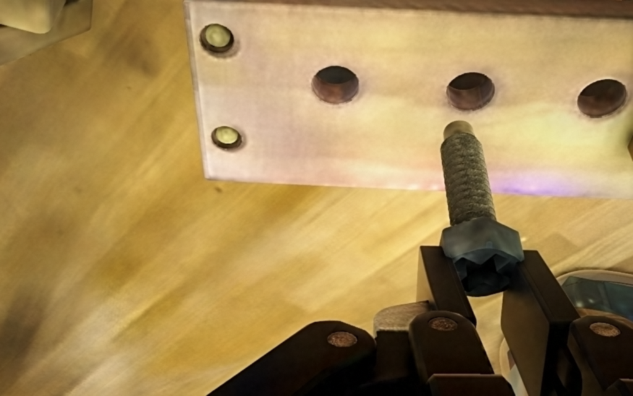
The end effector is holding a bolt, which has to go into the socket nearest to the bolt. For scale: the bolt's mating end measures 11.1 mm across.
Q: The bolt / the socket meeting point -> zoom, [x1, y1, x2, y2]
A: [300, 30, 540, 270]
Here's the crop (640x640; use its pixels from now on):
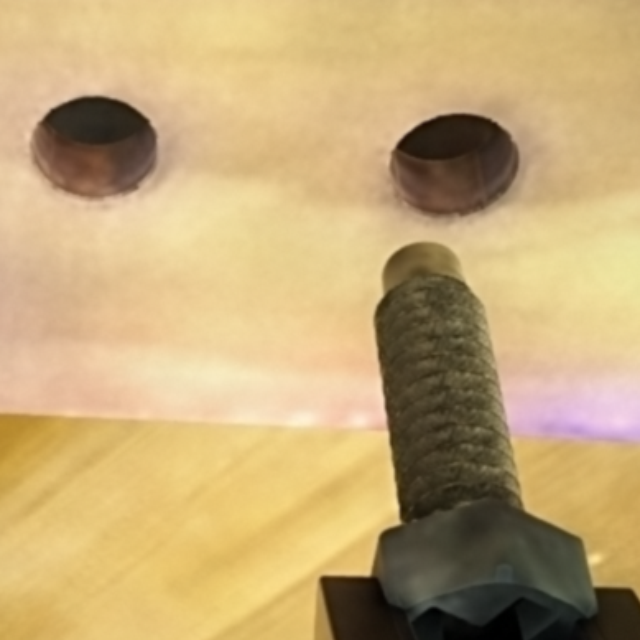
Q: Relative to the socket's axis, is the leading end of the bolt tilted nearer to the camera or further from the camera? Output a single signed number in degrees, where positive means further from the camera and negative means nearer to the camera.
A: -1
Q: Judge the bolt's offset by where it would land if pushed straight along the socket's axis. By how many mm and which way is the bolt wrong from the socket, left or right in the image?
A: 5.1 mm left
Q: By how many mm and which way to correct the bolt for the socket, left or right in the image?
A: 5.1 mm right
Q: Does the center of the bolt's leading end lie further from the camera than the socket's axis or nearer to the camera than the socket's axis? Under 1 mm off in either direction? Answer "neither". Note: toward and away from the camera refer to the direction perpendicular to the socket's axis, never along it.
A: Nearer
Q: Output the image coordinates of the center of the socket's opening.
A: (452, 166)
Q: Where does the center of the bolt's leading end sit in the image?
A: (421, 269)
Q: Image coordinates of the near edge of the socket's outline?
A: (444, 116)
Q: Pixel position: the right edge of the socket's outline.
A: (516, 154)
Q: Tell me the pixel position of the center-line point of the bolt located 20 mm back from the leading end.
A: (442, 401)
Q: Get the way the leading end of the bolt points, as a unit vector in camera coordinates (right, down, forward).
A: [0.03, -0.72, 0.69]
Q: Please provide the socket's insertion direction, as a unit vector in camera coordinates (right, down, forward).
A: [0.04, -0.72, 0.70]
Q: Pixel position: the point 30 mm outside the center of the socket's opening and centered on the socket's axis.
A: (485, 345)
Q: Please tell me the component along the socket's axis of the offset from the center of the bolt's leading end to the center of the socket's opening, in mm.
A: 19.5
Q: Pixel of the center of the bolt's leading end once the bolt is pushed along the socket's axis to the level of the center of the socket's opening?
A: (403, 157)
